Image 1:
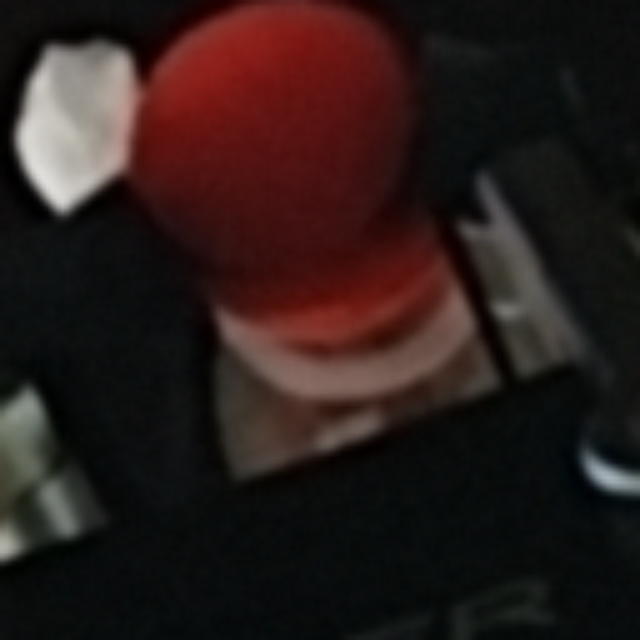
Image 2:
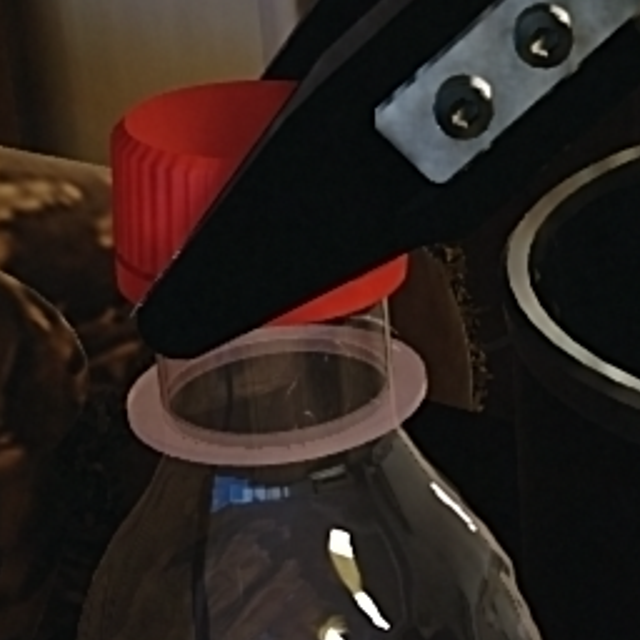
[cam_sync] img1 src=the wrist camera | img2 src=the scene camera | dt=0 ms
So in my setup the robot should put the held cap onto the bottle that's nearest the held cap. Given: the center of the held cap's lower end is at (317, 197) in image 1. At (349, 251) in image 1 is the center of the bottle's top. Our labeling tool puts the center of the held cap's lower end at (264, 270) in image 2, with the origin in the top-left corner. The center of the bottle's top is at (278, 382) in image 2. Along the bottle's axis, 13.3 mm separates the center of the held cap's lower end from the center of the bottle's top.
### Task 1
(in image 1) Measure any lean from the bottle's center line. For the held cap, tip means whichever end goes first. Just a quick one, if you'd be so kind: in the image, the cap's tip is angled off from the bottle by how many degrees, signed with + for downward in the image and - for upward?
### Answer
-3°

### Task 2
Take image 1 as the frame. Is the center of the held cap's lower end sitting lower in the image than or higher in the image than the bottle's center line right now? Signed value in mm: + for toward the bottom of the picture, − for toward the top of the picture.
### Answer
-0.4

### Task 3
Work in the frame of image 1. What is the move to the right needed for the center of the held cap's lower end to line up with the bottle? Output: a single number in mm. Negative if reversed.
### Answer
-0.3

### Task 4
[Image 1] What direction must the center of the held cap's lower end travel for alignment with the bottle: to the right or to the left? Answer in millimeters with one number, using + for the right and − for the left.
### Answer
-0.3

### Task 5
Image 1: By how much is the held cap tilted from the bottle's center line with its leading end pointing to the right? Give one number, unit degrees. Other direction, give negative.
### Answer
-2

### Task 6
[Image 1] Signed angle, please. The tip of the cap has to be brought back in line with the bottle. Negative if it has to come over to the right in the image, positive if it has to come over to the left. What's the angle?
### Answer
-2°

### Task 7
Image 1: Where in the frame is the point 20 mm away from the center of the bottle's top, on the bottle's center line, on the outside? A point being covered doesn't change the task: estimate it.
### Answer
(295, 175)

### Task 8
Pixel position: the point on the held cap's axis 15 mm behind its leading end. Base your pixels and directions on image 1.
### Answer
(277, 140)

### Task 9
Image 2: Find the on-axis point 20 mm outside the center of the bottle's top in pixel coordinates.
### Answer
(261, 215)

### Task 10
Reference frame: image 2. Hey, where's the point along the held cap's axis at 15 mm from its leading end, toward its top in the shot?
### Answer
(259, 139)

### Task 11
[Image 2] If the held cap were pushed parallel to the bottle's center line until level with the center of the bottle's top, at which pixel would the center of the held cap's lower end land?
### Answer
(275, 381)

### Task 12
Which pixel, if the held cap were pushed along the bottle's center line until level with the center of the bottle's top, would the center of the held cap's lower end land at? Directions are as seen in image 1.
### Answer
(352, 247)
